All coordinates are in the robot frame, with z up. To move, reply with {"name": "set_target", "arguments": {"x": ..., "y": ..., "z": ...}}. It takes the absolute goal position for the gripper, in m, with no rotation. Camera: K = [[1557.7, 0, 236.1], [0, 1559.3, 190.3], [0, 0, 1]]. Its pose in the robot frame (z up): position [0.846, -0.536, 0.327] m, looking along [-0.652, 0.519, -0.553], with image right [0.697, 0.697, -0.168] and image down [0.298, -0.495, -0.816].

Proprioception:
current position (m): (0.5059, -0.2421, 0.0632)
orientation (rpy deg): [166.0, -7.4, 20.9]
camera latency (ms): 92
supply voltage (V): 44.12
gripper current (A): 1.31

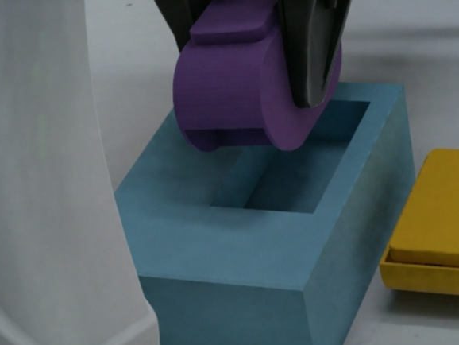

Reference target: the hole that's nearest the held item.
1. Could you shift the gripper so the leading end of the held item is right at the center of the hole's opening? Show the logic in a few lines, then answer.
Now at (0.5059, -0.2421, 0.0632)
Move by (0.0039, 0.0011, -0.0128)
x: 0.5059 + 0.0039 = 0.5098
y: -0.2421 + 0.0011 = -0.2410
z: 0.0632 - 0.0128 = 0.0504
So: {"name": "set_target", "arguments": {"x": 0.5098, "y": -0.2410, "z": 0.0504}}
